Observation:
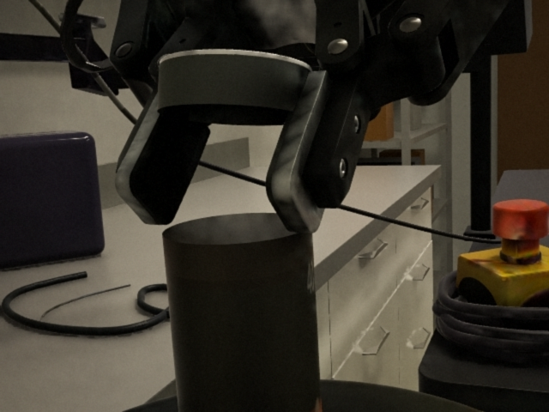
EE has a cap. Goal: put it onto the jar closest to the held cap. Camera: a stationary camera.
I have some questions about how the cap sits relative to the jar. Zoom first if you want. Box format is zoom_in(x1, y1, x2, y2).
zoom_in(80, 50, 380, 350)
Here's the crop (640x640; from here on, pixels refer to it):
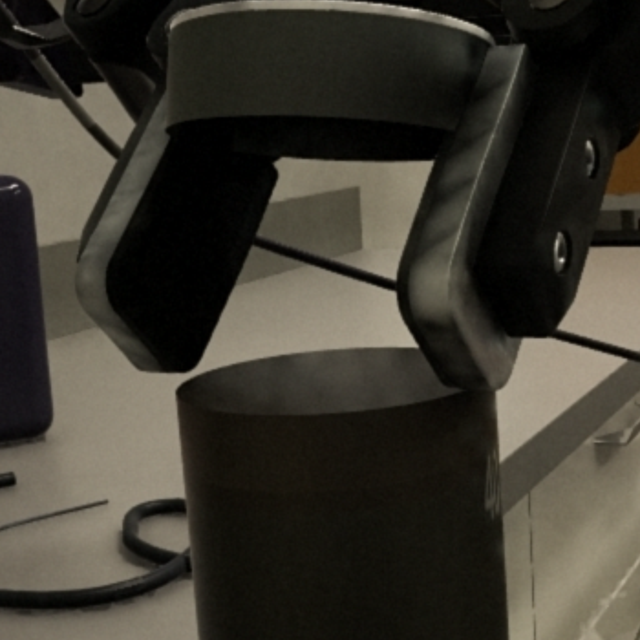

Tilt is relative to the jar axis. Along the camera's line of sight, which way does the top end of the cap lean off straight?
Away from the camera

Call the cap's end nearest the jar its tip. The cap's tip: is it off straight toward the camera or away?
Toward, by 9°.

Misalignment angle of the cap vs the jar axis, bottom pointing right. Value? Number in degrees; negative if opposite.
-6

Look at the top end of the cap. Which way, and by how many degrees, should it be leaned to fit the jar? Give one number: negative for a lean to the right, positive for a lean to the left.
+6°

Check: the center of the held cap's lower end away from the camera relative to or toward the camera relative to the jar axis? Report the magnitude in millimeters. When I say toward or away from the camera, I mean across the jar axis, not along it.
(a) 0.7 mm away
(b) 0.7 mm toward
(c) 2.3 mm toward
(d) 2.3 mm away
d

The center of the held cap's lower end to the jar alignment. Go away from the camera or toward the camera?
Toward

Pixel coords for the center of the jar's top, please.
(335, 375)

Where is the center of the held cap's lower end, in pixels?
(329, 141)

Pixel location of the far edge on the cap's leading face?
(327, 160)

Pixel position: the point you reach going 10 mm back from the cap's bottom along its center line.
(332, 61)

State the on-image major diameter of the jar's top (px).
321 px

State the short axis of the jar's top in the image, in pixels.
62 px

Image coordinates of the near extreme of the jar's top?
(337, 410)

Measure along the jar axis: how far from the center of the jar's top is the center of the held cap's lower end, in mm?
29.4 mm

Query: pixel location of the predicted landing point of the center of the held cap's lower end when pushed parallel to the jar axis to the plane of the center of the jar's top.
(343, 371)

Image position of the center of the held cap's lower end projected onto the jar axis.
(321, 142)

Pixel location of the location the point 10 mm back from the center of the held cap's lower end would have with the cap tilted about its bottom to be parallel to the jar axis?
(324, 59)
